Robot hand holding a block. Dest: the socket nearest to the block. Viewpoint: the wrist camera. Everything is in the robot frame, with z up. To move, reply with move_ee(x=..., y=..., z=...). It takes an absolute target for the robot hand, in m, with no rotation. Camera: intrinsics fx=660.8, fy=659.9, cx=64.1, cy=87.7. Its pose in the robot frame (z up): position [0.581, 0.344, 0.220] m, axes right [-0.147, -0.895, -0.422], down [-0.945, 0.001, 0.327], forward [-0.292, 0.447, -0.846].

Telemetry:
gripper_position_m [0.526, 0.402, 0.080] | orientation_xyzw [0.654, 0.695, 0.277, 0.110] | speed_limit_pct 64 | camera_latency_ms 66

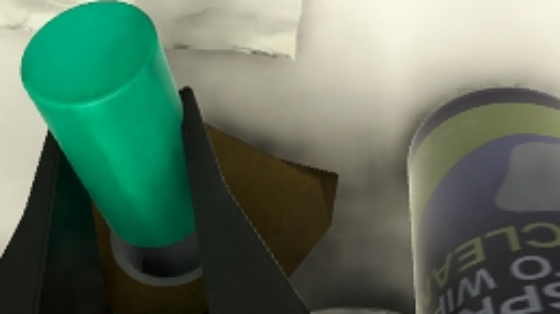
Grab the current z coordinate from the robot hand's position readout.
0.080 m
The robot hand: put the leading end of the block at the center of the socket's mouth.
move_ee(x=0.513, y=0.402, z=0.073)
